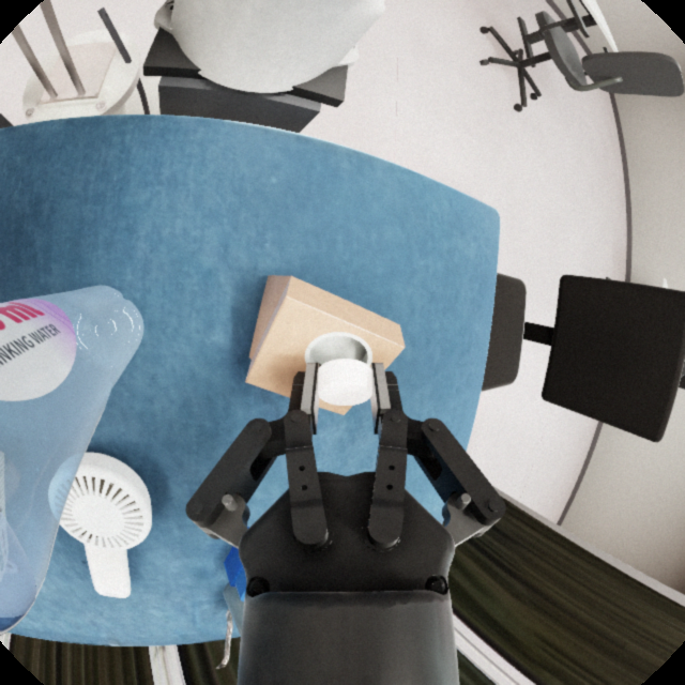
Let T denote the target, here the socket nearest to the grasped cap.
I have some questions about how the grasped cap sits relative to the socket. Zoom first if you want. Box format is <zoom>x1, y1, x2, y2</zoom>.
<zoom>240, 290, 390, 440</zoom>
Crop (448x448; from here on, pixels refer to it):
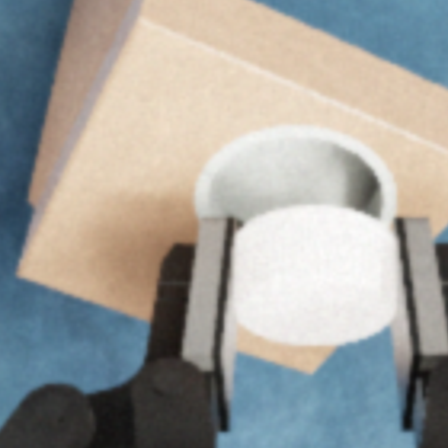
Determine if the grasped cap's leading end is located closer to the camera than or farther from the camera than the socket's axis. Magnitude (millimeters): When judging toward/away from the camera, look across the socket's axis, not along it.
Closer, 3.3 mm
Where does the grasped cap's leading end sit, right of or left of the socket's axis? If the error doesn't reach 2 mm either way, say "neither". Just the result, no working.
Right
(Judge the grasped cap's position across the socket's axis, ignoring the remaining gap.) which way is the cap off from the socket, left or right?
right
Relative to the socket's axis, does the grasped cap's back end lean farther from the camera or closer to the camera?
Farther
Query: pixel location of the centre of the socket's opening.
(295, 204)
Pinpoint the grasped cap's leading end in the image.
(314, 247)
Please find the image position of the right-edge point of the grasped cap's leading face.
(395, 247)
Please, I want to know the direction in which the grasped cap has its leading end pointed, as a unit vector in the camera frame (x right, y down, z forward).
[0.01, -0.82, 0.57]
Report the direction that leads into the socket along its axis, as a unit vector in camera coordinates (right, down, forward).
[-0.01, -0.65, 0.76]
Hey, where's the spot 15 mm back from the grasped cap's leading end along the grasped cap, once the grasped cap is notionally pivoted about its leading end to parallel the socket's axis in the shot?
(316, 305)
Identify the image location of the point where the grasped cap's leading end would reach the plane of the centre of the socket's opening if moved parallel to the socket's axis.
(313, 192)
